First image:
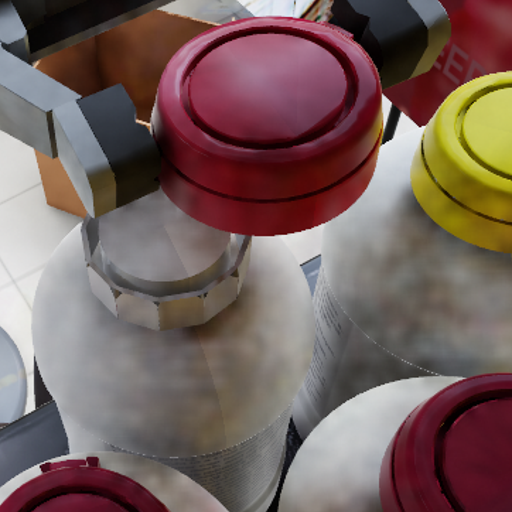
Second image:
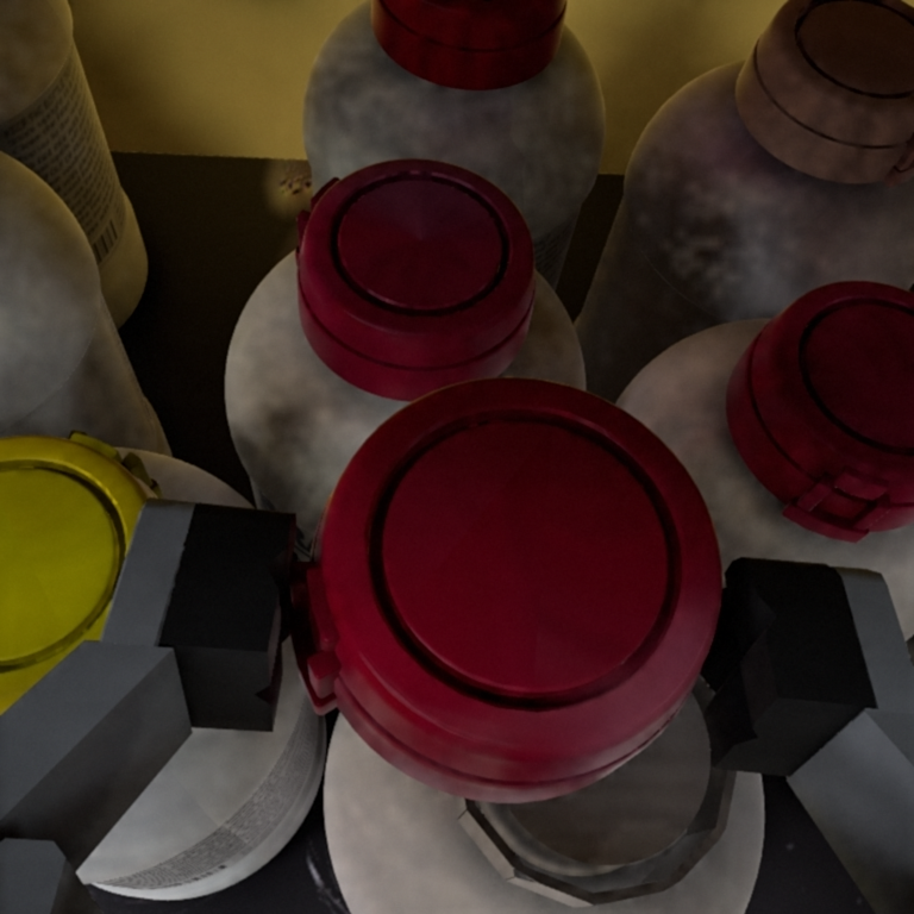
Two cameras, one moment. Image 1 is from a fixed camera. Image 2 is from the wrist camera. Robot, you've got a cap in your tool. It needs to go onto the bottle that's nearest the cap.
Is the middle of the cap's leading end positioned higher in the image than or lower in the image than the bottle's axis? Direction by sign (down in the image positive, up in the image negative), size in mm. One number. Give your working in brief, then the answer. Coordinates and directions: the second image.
Leading end at (491, 604), bottle at (599, 742)
Gap along the axis ≈ 26.4 mm
Pushed straight on, it lands at (467, 662)
Its miss has a component of 76.9 px up in the image
Scale that way ≈ 7.27 px/mm
Offset = 76.9 / 7.27 = 10.6 mm
Answer: -10.6
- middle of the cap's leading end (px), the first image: (264, 147)
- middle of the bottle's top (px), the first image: (163, 226)
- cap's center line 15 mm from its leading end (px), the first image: (269, 93)
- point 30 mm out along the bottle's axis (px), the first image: (159, 140)
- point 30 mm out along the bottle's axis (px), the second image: (663, 693)
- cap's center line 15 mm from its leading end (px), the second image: (511, 559)
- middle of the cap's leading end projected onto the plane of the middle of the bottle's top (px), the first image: (256, 223)
